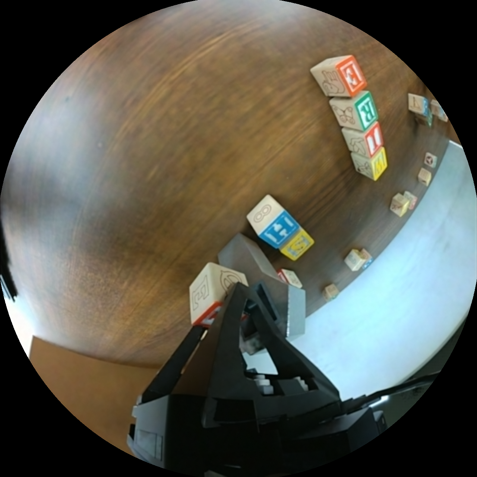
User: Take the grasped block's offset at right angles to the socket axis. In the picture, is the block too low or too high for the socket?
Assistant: It's too high in the picture.

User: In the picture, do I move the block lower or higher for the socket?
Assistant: Move it lower in the picture.

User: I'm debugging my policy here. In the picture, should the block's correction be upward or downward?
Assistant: Downward

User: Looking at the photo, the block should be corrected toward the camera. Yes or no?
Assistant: Yes

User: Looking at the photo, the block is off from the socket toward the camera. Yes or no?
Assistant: No

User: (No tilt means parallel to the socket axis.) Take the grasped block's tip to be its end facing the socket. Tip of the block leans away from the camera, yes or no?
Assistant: No

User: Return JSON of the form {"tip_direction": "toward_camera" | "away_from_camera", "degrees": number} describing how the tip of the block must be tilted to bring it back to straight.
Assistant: {"tip_direction": "away_from_camera", "degrees": 8}

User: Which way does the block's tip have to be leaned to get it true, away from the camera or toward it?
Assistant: Away
